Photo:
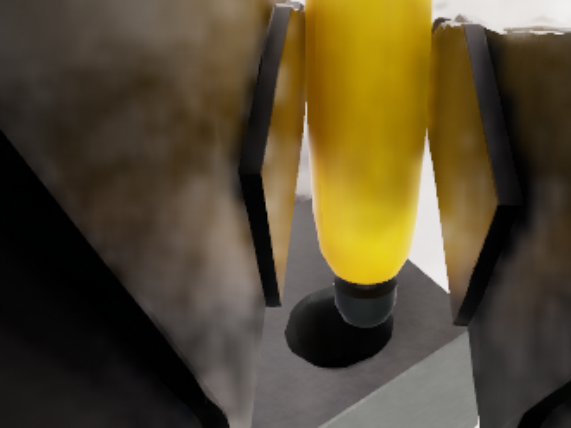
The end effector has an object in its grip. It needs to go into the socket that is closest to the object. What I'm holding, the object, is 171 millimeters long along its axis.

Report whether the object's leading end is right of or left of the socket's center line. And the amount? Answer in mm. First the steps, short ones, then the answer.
Leading end at (365, 315), socket at (340, 322)
Gap along the axis ≈ 5.7 mm
Pushed straight in, it lands at (367, 334)
Its miss has a component of 25.5 px right
Scale that way ≈ 4.73 px/mm
Offset = 25.5 / 4.73 = 5.4 mm
Answer: 5.4 mm right

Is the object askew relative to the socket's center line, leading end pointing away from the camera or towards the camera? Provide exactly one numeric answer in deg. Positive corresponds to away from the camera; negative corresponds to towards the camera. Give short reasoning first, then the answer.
If it were straight, the object would be seen about 43° from end-on
It's seen about 51° from end-on
Its back end leans 51 - 43 = 8° away from the camera, so its leading end points towards the camera
Answer: -8

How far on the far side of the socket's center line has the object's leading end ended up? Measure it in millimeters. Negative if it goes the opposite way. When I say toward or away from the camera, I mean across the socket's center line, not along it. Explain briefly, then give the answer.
Leading end at (365, 315), socket at (340, 322)
Gap along the axis ≈ 5.7 mm
Pushed straight in, it lands at (367, 334)
Its miss has a component of 15.6 px towards the camera
Scale that way ≈ 3.58 px/mm
Offset = 15.6 / 3.58 = 4.4 mm
Answer: -4.4

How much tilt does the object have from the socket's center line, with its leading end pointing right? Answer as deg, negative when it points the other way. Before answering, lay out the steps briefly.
Leading end at (365, 315)
50 mm back along its center line: (369, 68)
If it were straight, that would be at (336, 84)
The difference has a component of 37.2 px right
At about 6.5 px/mm, that's 37.2 / 6.5 = 5.7 mm
Its back end leans asin(5.7 / 50) = 7° that way, so its leading end points left
Answer: -7

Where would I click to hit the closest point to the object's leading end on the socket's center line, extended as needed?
(336, 304)

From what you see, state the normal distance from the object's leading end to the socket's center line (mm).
6.9
